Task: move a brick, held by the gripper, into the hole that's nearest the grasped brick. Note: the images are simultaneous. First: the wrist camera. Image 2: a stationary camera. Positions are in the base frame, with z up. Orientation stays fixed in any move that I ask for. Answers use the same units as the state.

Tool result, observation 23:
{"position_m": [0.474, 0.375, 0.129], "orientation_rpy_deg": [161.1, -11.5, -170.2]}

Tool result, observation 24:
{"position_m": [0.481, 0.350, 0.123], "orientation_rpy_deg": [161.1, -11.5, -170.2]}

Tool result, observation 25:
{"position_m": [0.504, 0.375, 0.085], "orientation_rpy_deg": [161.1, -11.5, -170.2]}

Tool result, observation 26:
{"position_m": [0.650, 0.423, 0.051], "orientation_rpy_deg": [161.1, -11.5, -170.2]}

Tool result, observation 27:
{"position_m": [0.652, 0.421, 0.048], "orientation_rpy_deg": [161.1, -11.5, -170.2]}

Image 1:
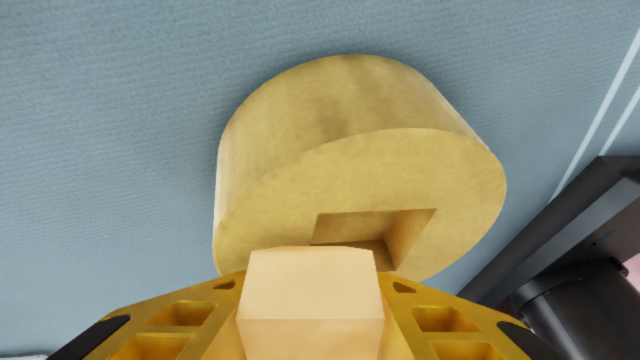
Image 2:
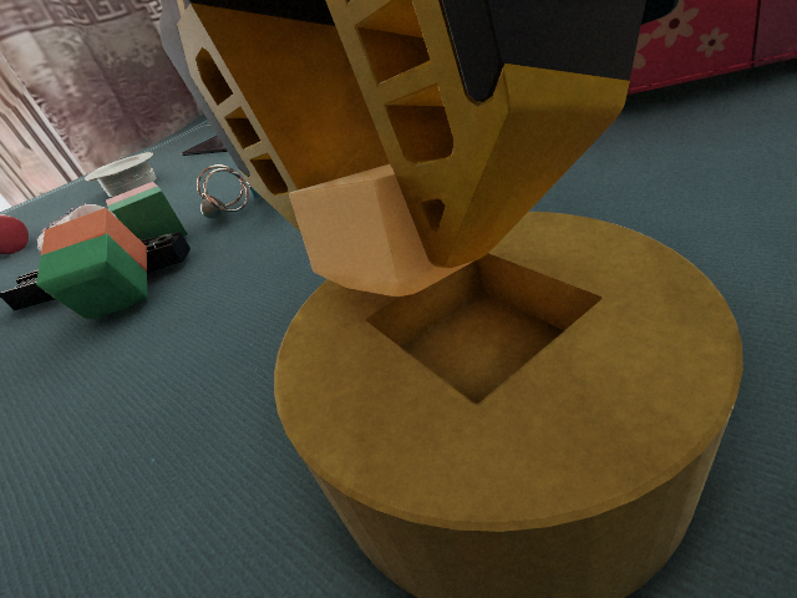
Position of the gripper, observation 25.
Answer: [0.504, 0.375, 0.085]
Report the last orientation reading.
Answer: [161.1, -11.5, -170.2]
